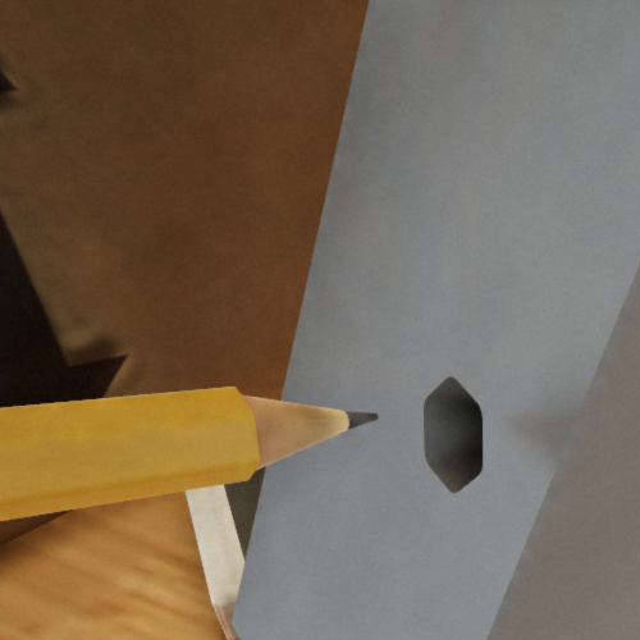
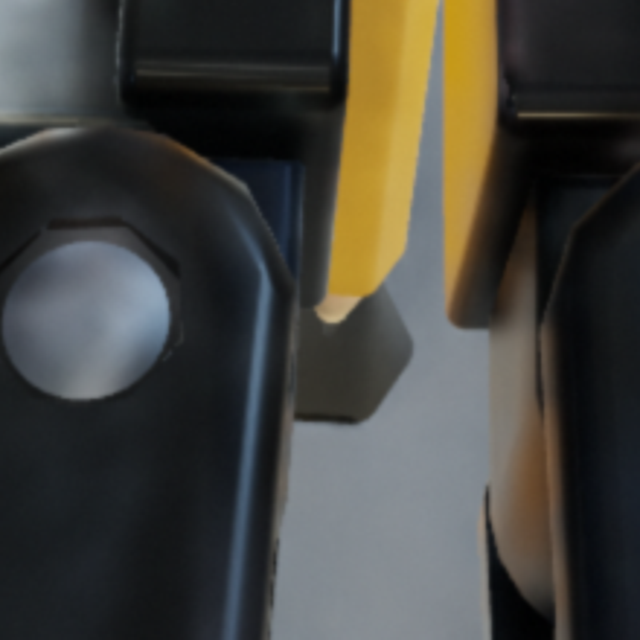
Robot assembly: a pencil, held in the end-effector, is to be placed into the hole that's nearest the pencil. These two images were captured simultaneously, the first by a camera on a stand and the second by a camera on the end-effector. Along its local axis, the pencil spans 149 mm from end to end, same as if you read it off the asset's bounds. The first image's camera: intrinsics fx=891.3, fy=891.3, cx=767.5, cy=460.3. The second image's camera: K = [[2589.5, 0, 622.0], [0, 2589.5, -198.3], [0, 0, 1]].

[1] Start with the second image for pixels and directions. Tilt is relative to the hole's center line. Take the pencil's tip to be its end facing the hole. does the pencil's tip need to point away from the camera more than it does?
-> yes
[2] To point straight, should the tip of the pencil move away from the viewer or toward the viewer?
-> away
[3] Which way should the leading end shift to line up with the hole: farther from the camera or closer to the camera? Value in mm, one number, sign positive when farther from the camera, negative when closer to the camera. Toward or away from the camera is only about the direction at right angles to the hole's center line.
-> 2.9
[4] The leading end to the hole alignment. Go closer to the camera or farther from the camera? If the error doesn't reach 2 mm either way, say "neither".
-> farther
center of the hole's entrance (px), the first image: (452, 435)
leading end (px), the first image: (377, 416)
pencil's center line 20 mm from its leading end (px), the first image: (125, 448)
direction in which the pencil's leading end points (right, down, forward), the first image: [0.66, -0.16, 0.74]
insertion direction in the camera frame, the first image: [0.63, -0.10, 0.77]
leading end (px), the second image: (329, 333)
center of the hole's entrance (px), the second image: (325, 343)
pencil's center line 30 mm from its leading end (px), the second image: (354, 76)
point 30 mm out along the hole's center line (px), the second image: (345, 136)
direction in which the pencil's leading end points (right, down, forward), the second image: [-0.13, 0.63, 0.77]
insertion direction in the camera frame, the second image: [-0.13, 0.57, 0.81]
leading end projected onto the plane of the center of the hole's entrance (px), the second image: (324, 385)
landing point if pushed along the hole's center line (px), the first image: (458, 411)
